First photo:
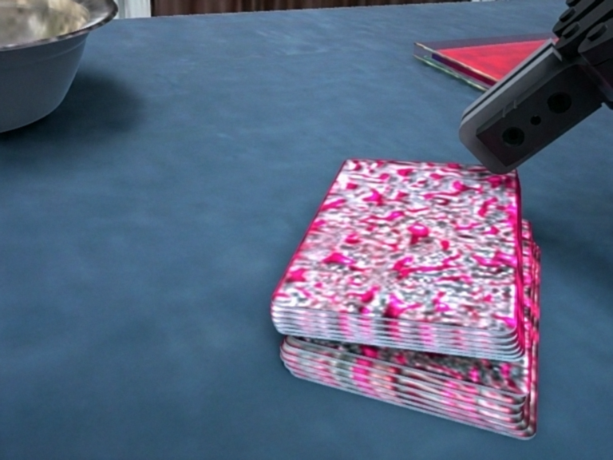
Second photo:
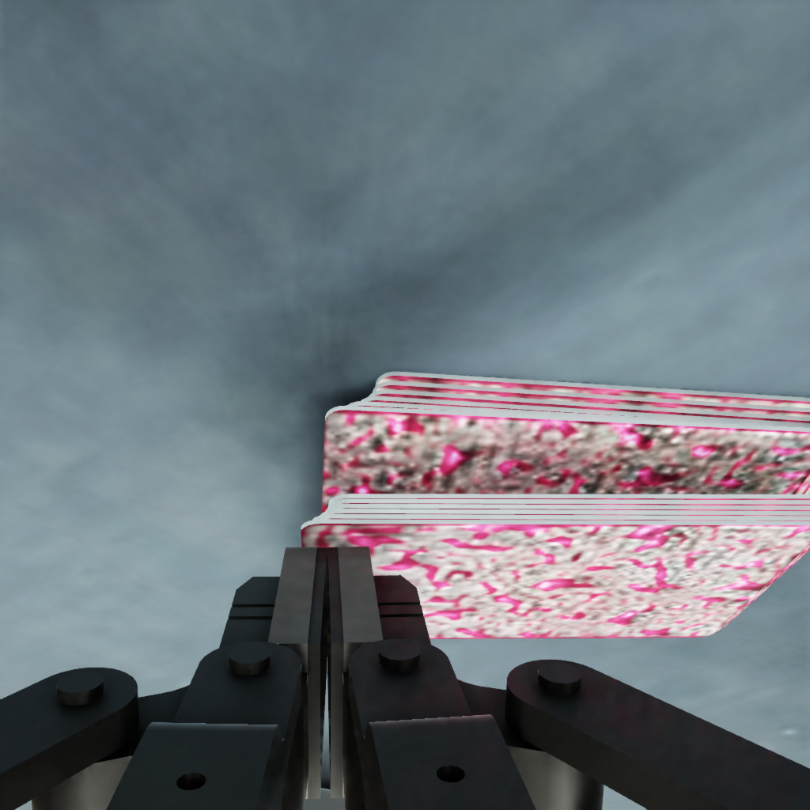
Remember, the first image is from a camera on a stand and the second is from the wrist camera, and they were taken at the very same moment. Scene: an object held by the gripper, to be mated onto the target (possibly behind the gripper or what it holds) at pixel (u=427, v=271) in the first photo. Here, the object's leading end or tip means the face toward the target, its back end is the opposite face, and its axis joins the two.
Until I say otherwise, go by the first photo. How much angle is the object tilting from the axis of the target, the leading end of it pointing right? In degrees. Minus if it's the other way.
7
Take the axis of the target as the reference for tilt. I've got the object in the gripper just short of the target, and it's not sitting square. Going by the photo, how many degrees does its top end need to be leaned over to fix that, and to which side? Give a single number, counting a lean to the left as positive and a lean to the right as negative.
-7°
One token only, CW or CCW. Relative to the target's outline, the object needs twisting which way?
CW
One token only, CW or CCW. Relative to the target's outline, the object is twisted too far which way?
CCW
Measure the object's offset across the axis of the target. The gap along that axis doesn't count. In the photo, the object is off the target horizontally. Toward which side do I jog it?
The right side
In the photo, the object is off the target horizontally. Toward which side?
The left side
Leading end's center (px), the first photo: (414, 247)
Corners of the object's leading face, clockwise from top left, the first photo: (345, 175), (520, 184), (525, 363), (269, 332)
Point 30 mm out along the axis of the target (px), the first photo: (444, 179)
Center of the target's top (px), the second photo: (557, 516)
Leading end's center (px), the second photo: (559, 563)
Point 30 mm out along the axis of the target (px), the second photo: (577, 665)
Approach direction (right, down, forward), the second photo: [-0.01, -0.78, 0.63]
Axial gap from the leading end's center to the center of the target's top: 8 mm
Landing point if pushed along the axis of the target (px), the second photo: (555, 529)
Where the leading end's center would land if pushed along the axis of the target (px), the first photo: (410, 268)
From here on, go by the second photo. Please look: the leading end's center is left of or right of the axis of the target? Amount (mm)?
1 mm left
